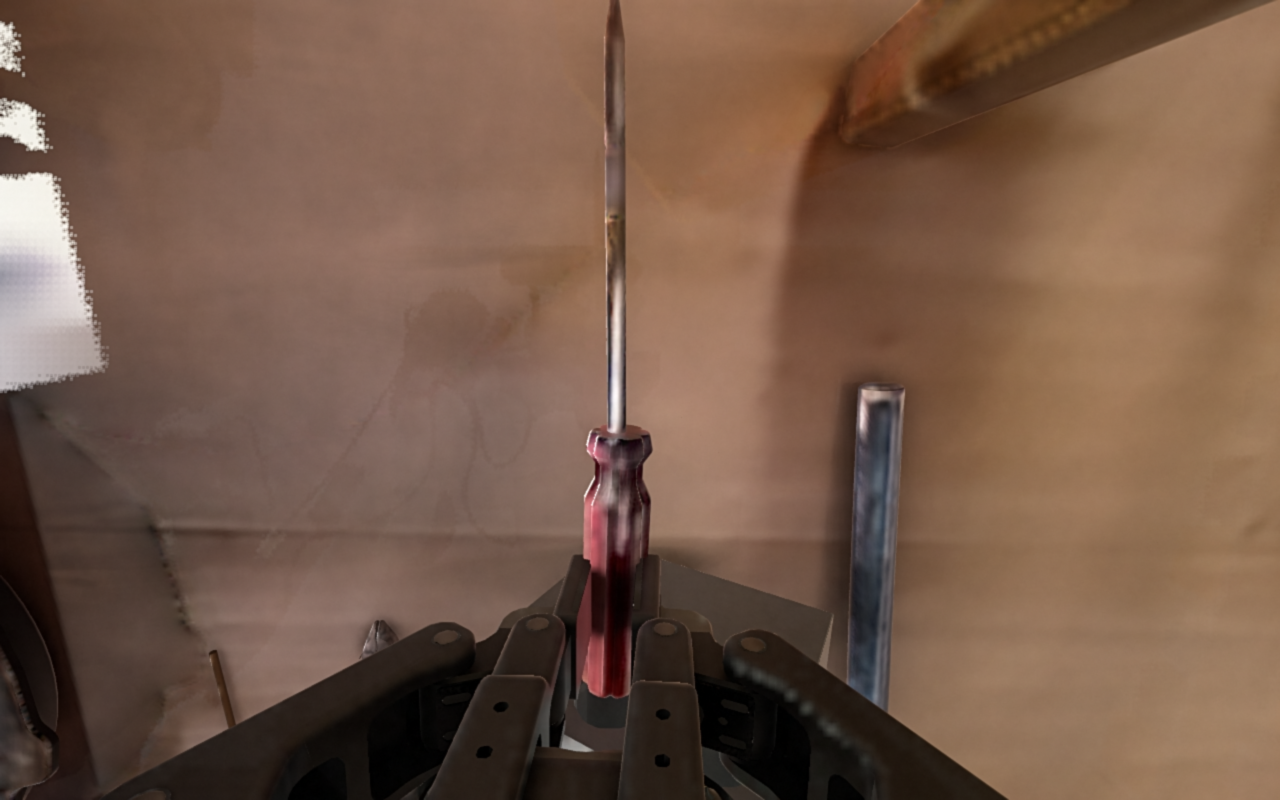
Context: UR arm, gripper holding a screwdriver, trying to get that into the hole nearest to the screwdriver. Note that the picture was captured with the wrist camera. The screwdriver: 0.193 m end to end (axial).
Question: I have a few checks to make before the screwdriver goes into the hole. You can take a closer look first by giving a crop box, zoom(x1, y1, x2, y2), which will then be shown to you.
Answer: zoom(450, 500, 750, 800)
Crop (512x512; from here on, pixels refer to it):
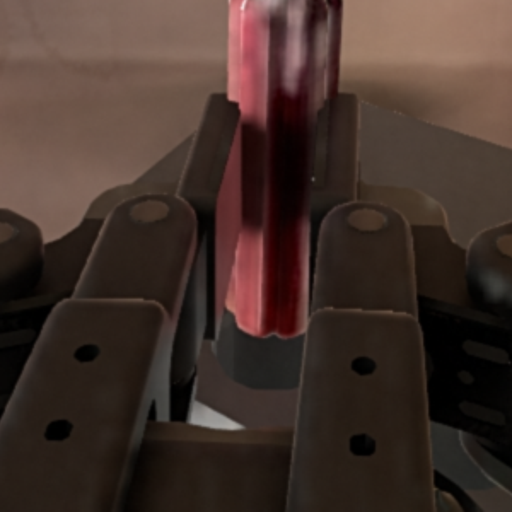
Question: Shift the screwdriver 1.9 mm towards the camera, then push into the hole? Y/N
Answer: Yes. It's already straight, so go ahead.
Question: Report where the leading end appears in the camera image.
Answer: (276, 309)
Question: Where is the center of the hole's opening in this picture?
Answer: (273, 338)
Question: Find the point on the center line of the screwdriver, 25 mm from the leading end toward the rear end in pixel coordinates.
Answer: (278, 193)
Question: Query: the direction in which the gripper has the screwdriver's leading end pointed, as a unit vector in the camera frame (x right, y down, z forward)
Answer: [-0.03, 0.97, 0.23]
